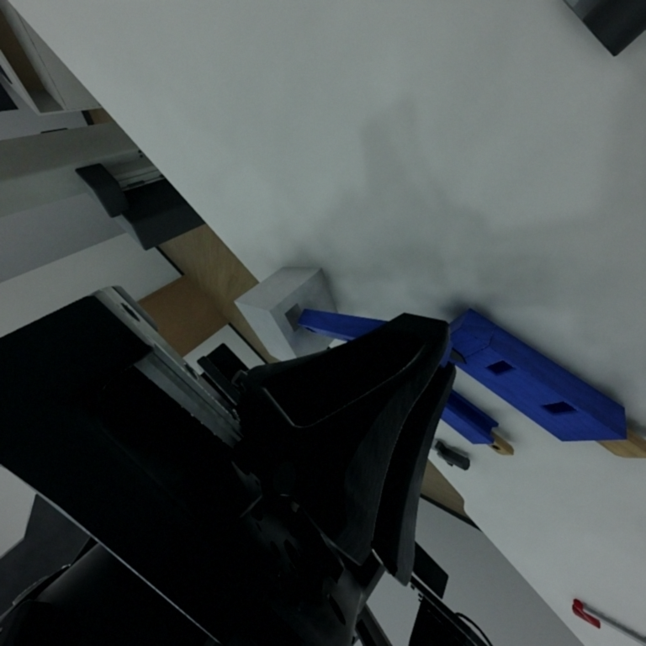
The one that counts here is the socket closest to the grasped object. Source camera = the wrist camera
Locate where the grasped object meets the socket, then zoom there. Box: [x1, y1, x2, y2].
[230, 250, 370, 390]
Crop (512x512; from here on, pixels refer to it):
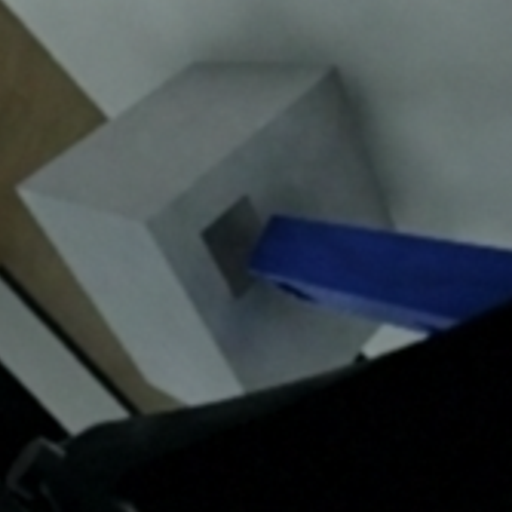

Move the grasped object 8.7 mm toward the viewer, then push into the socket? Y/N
No. Swing the grasped object's back end 6 degrees away from the viewer, pivoting on its leading end. Turn it 26 degrees clockwise, as seen from its back end. Then make that move, and push it straight in.

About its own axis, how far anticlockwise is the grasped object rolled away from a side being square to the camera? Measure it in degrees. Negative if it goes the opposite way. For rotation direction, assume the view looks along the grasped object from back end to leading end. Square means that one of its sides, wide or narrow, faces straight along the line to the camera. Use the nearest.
-16
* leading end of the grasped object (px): (286, 258)
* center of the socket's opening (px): (241, 247)
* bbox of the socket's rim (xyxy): [199, 192, 279, 301]
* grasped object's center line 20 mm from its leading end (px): (353, 272)
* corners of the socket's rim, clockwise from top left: (199, 233), (246, 192), (279, 260), (236, 301)
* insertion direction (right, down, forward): [-0.72, -0.19, 0.67]
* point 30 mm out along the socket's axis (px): (354, 278)
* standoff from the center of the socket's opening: 3.8 mm
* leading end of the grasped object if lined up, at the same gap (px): (253, 251)
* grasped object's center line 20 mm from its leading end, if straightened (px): (360, 278)
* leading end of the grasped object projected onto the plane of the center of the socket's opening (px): (273, 255)
